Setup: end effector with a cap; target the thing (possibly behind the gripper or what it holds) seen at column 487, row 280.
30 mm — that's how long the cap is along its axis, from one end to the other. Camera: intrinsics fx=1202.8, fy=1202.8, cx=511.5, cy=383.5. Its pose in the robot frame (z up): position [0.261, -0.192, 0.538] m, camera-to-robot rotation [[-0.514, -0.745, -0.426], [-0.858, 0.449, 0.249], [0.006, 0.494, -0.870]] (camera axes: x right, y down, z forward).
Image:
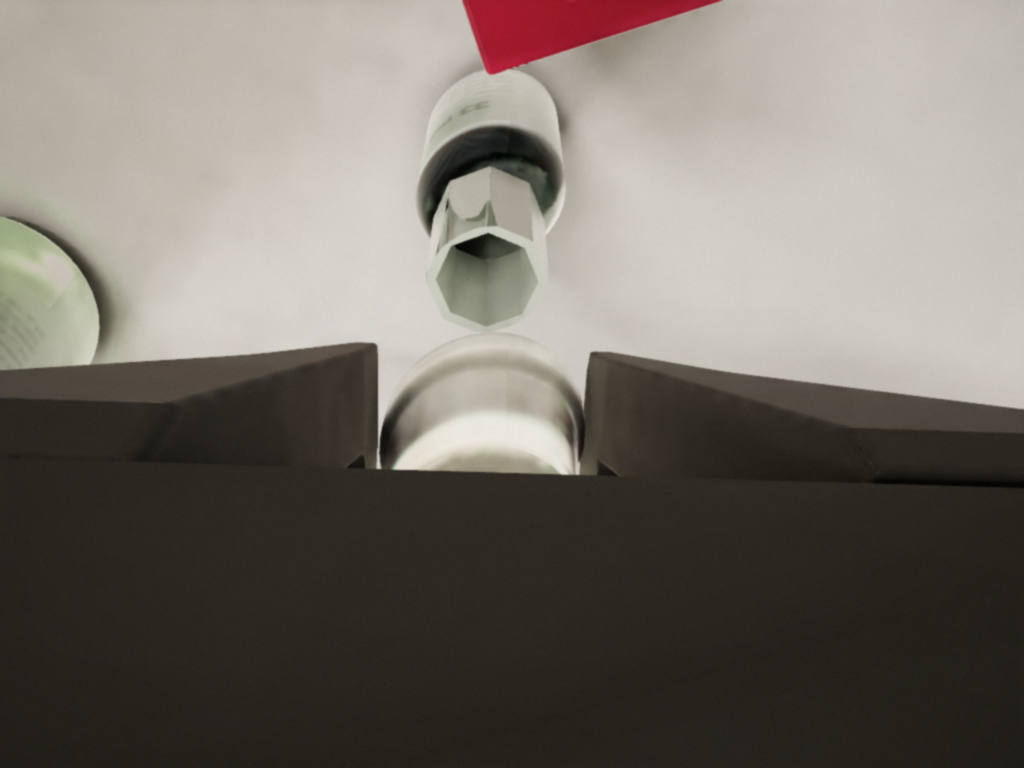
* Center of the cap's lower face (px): (483, 419)
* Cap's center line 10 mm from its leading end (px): (481, 453)
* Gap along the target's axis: 42.4 mm
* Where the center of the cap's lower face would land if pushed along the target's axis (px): (487, 263)
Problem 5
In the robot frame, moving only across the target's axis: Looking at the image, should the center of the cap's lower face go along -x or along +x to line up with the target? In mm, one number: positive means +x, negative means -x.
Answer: -2.3
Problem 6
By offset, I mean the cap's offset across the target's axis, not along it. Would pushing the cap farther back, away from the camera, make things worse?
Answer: No
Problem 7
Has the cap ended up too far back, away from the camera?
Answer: No
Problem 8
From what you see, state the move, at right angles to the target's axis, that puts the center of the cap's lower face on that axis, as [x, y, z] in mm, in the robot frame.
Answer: [-2.3, 1.4, 0.0]
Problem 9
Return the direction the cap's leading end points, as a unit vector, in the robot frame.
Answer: [-0.16, 0.10, -0.98]
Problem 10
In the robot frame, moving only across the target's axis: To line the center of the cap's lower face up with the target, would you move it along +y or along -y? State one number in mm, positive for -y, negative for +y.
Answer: -1.4
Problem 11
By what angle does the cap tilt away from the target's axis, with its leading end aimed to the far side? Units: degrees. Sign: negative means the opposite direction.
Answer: 11
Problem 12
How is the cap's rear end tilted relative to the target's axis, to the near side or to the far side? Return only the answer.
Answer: Near side
